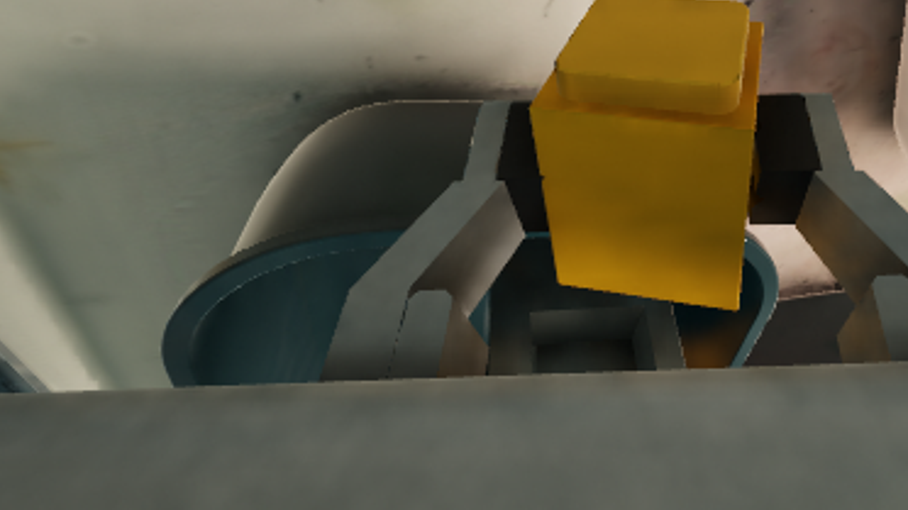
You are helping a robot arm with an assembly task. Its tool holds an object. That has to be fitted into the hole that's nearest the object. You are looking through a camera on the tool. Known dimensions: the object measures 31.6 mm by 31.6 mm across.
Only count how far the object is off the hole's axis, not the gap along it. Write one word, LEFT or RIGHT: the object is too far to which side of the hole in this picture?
RIGHT

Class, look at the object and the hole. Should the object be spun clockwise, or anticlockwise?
anticlockwise

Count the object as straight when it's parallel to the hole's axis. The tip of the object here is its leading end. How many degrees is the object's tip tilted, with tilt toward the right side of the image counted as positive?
15°

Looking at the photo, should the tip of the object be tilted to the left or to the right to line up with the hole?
To the left.

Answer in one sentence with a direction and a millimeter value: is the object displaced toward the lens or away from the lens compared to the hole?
It is displaced 5.4 mm toward the lens.

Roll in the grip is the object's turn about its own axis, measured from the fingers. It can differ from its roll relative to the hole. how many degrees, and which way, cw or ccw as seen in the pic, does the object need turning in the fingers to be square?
12° ccw

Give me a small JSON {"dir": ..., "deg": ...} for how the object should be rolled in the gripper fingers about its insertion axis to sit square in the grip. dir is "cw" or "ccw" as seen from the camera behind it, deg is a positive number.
{"dir": "ccw", "deg": 12}
